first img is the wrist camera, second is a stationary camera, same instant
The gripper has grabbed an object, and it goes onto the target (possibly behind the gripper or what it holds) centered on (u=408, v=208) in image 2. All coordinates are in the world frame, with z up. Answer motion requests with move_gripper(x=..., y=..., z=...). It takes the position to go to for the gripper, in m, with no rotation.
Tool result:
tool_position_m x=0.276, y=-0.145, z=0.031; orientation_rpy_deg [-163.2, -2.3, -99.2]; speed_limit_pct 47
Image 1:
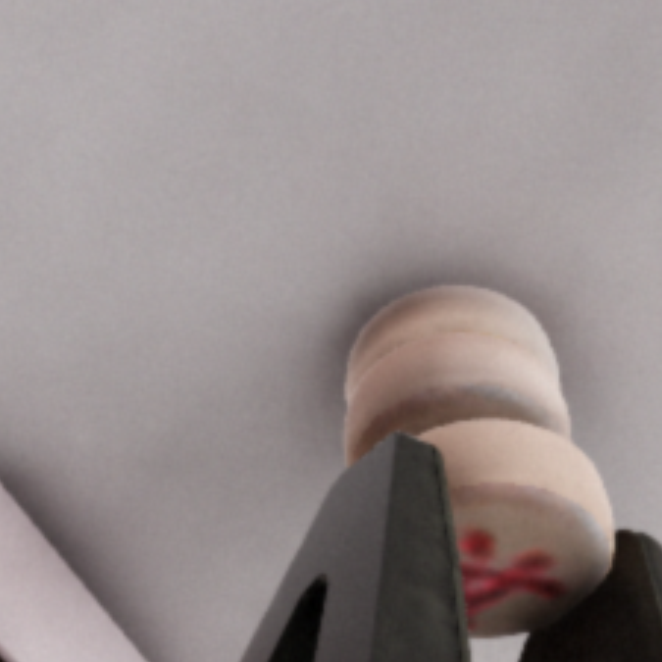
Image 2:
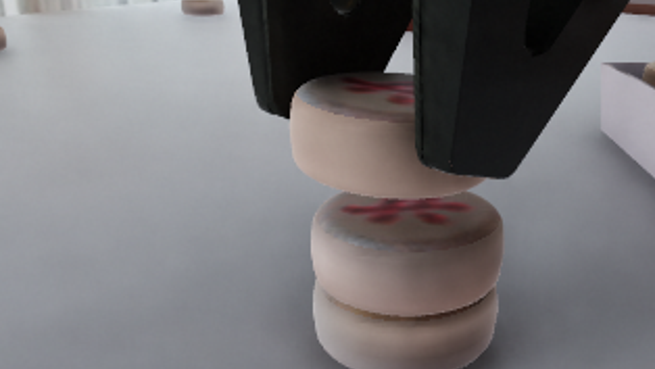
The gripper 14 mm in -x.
move_gripper(x=0.262, y=-0.145, z=0.031)
